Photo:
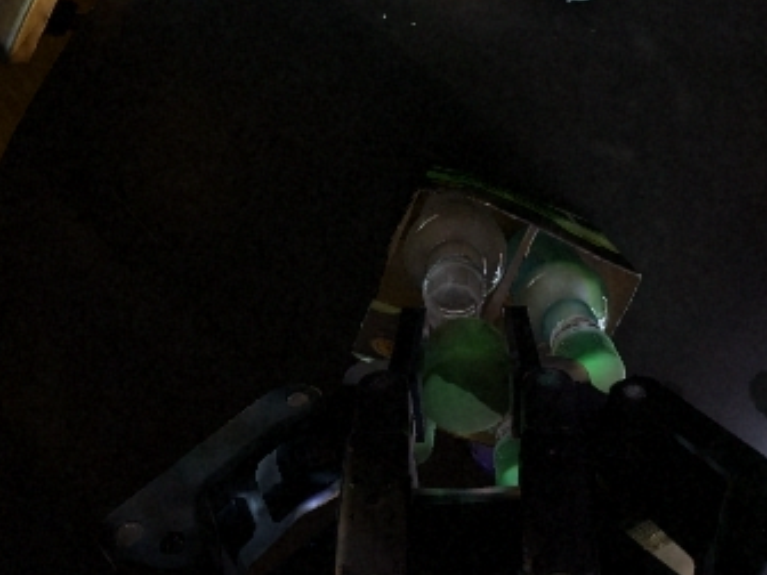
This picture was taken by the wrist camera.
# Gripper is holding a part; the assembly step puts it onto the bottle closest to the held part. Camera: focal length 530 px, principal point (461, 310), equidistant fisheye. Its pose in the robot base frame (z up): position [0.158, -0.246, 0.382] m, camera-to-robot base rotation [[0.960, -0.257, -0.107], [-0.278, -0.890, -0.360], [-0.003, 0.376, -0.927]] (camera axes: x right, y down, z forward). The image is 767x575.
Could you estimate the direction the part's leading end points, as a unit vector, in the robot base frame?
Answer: [0.02, 0.07, -1.00]
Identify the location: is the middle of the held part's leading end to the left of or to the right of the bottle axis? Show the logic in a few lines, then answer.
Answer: Leading end at (465, 353), bottle at (452, 309)
Gap along the axis ≈ 29.4 mm
Pushed straight on, it lands at (465, 315)
Its miss has a component of 12.5 px right
Scale that way ≈ 2.89 px/mm
Offset = 12.5 / 2.89 = 4.3 mm
Answer: Right
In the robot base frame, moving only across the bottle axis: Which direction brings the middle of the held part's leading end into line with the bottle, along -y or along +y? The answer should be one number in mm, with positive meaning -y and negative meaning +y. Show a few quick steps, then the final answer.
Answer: Move right ≈ -4.3 mm, along [0.96, -0.29, 0.00]
Move to the far side ≈ -1.9 mm, along [-0.29, -0.96, 0.00]
y: -4.3 × -0.29 + -1.9 × -0.96 = 3.1 mm
Answer: -3.1
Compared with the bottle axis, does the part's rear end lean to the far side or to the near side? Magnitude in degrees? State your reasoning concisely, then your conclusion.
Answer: Leading end at (465, 353)
20 mm back along its center line: (466, 392)
If it were straight, that would be at (466, 387)
The difference has a component of 4.8 px to the far side
At about 3.25 px/mm, that's 4.8 / 3.25 = 1.5 mm
Its rear end leans asin(1.5 / 20) = 4° that way, so its leading end points to the near side
Answer: Far side, 4°
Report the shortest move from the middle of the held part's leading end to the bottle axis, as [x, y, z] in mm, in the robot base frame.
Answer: [-3.6, 3.1, 0.0]
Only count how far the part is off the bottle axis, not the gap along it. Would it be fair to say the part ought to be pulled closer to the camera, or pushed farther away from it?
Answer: pulled
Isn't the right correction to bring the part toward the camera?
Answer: Yes
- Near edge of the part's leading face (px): (466, 315)
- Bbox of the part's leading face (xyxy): [423, 315, 507, 387]
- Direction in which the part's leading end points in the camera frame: [0.00, -0.44, 0.90]
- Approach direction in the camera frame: [0.00, -0.38, 0.93]
